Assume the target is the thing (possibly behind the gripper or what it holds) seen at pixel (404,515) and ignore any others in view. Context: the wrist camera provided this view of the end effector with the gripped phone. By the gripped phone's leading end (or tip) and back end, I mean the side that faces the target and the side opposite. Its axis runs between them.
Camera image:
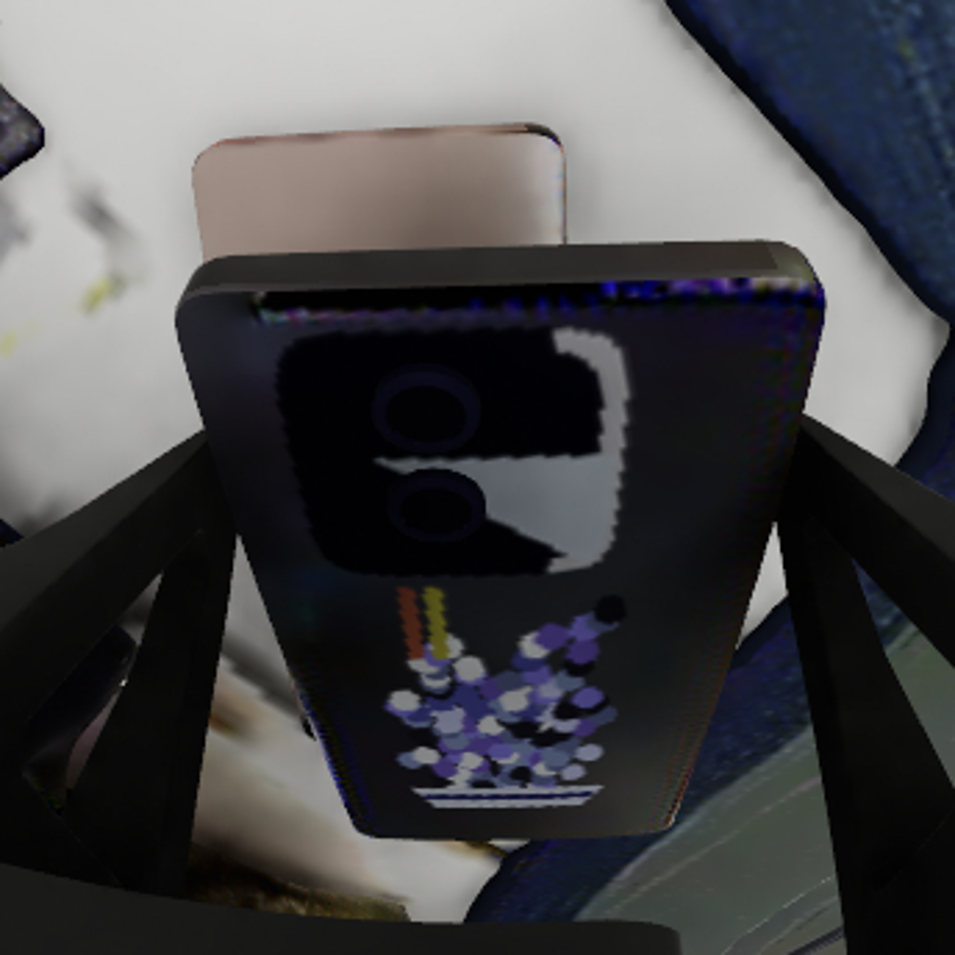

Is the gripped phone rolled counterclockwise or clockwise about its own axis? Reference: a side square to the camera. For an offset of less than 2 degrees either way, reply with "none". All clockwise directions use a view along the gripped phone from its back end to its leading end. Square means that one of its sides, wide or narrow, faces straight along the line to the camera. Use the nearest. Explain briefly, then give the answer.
Across its leading end, its midline runs from (296, 637) to (723, 628)
Square to the camera, that would run from (295, 637) to (723, 629)
So it's rolled about 0°
Answer: none

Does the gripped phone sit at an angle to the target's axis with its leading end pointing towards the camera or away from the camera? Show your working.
Leading end at (509, 640)
10 mm back along its center line: (510, 688)
If it were straight, that would be at (509, 681)
The difference has a component of 7.8 px away from the camera
At about 3.88 px/mm, that's 7.8 / 3.88 = 2.0 mm
Its back end leans asin(2.0 / 10) = 12° that way, so its leading end points towards the camera
Answer: towards

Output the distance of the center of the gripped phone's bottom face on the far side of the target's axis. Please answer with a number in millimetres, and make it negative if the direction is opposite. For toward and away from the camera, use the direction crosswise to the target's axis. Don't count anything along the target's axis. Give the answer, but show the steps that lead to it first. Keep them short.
Leading end at (509, 640), target at (404, 515)
Gap along the axis ≈ 38.5 mm
Pushed straight on, it lands at (508, 513)
Its miss has a component of 10.2 px towards the camera
Scale that way ≈ 3.72 px/mm
Offset = 10.2 / 3.72 = 2.7 mm
Answer: -2.7

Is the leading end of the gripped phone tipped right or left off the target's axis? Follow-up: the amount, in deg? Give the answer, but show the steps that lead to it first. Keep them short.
Leading end at (509, 640)
10 mm back along its center line: (510, 688)
If it were straight, that would be at (509, 681)
The difference has a component of 1.5 px right
At about 5.93 px/mm, that's 1.5 / 5.93 = 0.3 mm
Its back end leans asin(0.3 / 10) = 2° that way, so its leading end points left
Answer: left, 2 degrees

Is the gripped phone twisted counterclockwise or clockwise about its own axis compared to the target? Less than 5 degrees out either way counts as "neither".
neither

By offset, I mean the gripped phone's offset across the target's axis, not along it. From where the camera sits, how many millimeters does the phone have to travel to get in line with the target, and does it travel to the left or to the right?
22.1 mm, to the left

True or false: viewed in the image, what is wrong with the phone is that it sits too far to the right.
True
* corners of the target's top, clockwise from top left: (183, 150), (566, 130), (562, 747), (305, 744)
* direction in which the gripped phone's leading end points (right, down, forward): [0.02, -0.54, 0.84]
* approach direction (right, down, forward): [0.03, -0.36, 0.93]
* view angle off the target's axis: 37 degrees
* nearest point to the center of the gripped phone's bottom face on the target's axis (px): (384, 641)
